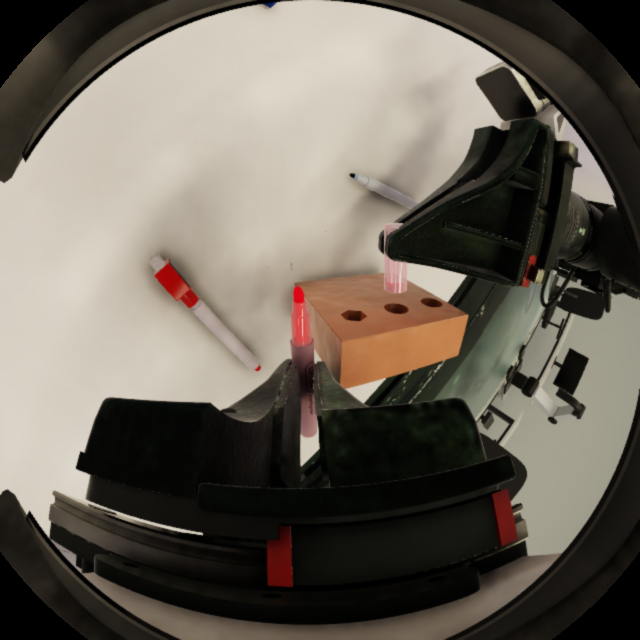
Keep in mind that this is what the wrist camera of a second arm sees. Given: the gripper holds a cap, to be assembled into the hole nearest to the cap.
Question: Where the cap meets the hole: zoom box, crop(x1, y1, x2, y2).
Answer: crop(320, 230, 470, 380)
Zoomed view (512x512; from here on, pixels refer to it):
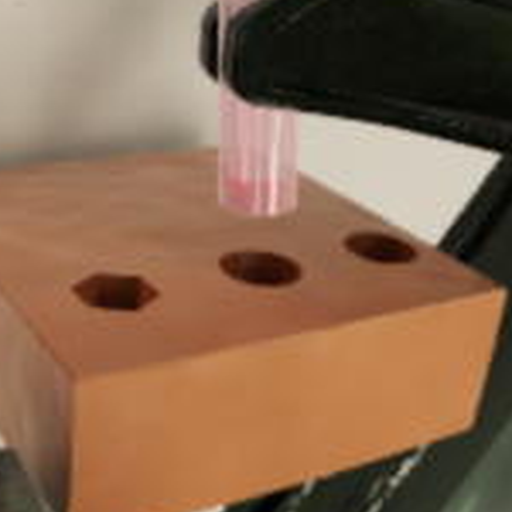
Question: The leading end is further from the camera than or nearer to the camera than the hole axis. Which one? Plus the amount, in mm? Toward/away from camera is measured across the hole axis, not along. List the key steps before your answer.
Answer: Leading end at (257, 201), hole at (260, 267)
Gap along the axis ≈ 11.1 mm
Pushed straight in, it lands at (251, 259)
Its miss has a component of 7.4 px further from the camera
Scale that way ≈ 2.21 px/mm
Offset = 7.4 / 2.21 = 3.3 mm
So: 3.3 mm further
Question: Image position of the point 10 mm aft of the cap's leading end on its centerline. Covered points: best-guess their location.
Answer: (258, 147)
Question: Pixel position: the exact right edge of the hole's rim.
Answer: (303, 273)
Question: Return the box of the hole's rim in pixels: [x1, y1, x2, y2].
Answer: [218, 250, 302, 286]
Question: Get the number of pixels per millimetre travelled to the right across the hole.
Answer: 5.6
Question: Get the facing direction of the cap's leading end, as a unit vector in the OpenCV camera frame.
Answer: [0.09, 0.88, 0.46]
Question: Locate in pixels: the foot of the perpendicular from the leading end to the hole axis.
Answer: (267, 209)
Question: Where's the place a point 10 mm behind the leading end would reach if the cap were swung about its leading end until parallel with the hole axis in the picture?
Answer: (262, 147)
